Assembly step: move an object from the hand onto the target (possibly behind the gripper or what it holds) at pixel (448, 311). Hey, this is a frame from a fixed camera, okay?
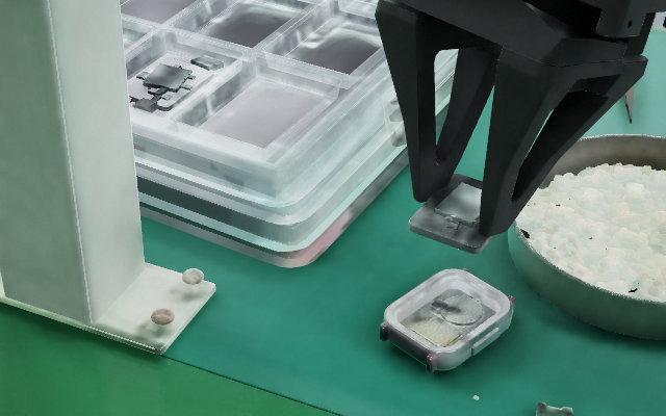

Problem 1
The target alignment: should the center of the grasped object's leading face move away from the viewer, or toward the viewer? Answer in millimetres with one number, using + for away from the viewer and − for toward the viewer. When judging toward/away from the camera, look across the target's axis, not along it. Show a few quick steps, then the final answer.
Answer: Lower end at (464, 215), target at (448, 311)
Gap along the axis ≈ 32.5 mm
Pushed straight on, it lands at (459, 283)
Its miss has a component of 28.7 px away from the viewer
Scale that way ≈ 1.7 px/mm
Offset = 28.7 / 1.7 = 16.9 mm
Answer: -16.9
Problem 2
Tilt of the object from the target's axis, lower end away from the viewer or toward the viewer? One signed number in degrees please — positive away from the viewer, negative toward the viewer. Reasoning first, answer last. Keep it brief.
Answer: If it were straight, the object would be seen about 54° from end-on
It's seen about 53° from end-on
Its back end leans 54 - 53 = 1° toward the viewer, so its lower end points away from the viewer
Answer: 1
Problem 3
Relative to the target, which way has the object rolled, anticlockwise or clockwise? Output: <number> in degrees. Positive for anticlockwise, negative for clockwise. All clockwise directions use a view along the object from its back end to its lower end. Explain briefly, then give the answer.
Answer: Across its lower end, its midline runs from (429, 203) to (500, 228)
Matched to the target, that would run from (435, 199) to (495, 232)
So it's rolled about 14° anticlockwise
Answer: 14
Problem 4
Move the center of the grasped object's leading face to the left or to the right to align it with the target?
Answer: Left
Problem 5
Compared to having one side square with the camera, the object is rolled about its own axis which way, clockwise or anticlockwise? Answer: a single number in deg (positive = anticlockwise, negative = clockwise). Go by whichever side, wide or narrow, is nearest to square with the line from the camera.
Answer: -24
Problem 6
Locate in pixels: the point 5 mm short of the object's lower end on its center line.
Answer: (465, 204)
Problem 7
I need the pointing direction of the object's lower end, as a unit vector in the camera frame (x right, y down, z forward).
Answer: [0.00, 0.80, 0.60]
